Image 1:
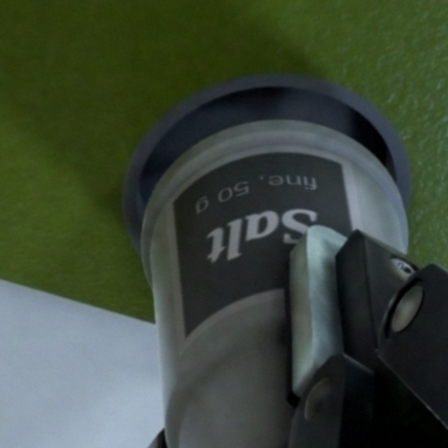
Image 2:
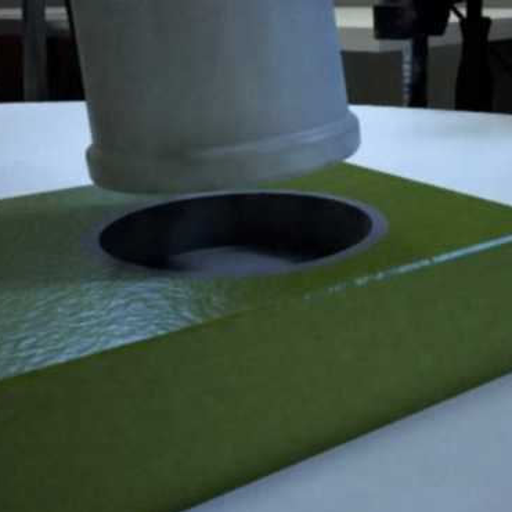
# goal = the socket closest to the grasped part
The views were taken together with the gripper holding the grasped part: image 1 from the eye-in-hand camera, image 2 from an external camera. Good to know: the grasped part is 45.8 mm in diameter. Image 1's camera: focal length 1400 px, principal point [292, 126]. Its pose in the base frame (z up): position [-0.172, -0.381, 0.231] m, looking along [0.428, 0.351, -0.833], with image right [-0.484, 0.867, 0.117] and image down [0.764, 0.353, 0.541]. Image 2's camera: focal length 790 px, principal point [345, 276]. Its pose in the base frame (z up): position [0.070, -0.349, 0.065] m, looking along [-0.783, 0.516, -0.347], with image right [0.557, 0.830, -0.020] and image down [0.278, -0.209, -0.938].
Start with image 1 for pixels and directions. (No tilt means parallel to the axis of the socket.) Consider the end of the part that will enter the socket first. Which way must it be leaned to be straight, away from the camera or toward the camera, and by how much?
Toward the camera, 4°
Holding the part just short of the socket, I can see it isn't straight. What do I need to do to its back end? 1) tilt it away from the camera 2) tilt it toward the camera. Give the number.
1
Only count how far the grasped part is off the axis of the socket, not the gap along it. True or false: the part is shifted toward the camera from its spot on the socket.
True
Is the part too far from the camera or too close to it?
Too close to the camera, by 1 mm.
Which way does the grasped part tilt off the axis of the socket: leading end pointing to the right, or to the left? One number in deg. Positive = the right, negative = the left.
1
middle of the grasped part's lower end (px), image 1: [273, 232]
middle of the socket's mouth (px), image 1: [268, 198]
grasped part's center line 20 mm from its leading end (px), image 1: [283, 299]
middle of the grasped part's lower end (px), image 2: [228, 161]
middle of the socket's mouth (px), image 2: [238, 226]
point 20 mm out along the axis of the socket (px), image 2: [230, 111]
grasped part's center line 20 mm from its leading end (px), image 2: [210, 40]
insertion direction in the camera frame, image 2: [0.02, 0.94, 0.35]
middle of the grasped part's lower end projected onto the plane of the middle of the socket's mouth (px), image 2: [233, 225]
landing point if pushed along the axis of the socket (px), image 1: [267, 194]
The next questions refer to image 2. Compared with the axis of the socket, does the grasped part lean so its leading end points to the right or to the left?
right
